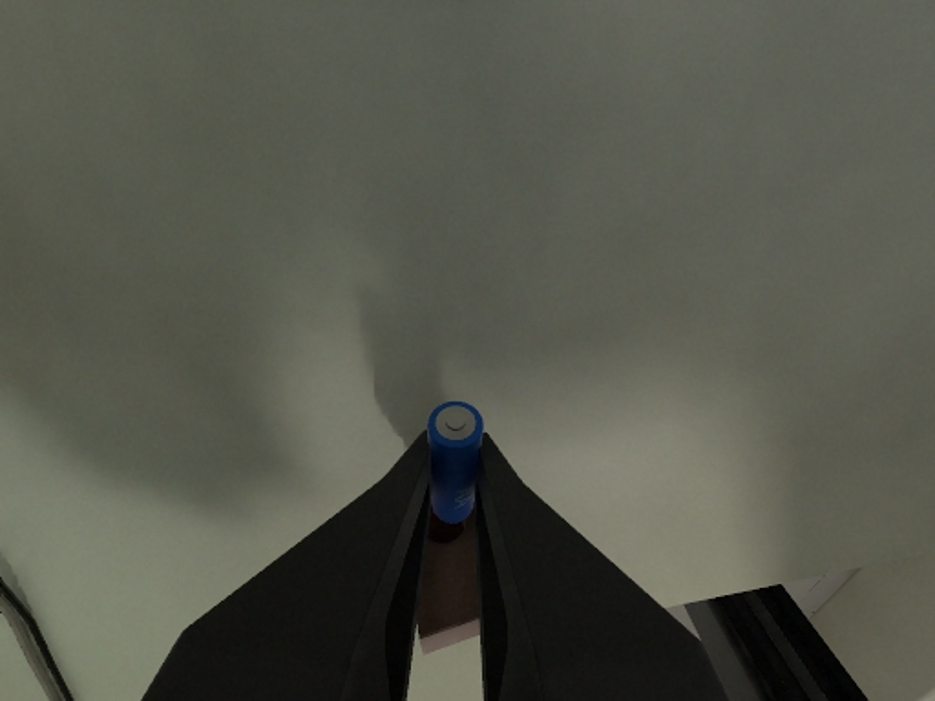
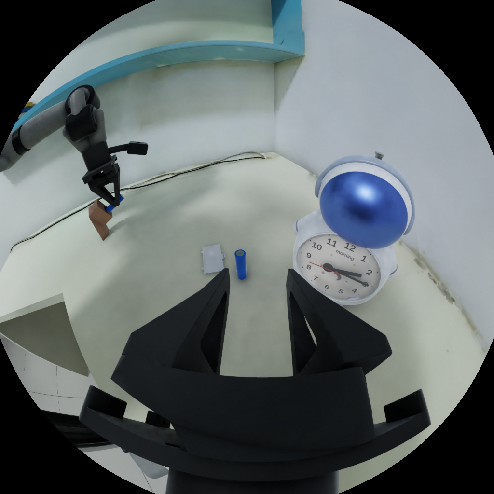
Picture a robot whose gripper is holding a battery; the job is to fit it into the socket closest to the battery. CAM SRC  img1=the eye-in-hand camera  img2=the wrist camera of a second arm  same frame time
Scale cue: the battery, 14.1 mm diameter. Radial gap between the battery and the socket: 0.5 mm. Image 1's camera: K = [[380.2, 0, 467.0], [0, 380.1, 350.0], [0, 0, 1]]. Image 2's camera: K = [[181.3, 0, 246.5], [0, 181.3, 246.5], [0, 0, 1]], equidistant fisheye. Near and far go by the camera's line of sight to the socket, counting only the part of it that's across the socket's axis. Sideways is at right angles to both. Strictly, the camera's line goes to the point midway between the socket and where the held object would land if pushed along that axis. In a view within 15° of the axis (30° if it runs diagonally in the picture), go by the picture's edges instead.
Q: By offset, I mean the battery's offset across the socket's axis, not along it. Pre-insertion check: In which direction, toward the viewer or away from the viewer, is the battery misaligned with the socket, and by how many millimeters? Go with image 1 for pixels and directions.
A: Away from the viewer, 5.0 mm
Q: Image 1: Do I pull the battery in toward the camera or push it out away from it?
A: Pull it in toward the camera, 5.0 mm.
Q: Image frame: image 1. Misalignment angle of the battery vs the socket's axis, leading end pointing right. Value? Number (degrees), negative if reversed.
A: 0
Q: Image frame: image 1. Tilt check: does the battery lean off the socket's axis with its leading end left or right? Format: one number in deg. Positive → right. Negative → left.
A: 0
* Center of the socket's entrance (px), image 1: [443, 519]
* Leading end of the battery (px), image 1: [452, 503]
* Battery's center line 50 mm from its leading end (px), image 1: [455, 420]
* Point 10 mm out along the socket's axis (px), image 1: [443, 507]
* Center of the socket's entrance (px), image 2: [106, 209]
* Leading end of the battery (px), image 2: [107, 210]
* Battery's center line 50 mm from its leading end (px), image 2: [122, 196]
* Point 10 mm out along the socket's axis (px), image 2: [108, 206]
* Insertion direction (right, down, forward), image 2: [-0.80, 0.59, -0.09]
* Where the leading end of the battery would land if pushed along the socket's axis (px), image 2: [107, 211]
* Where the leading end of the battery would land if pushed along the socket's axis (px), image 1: [452, 505]
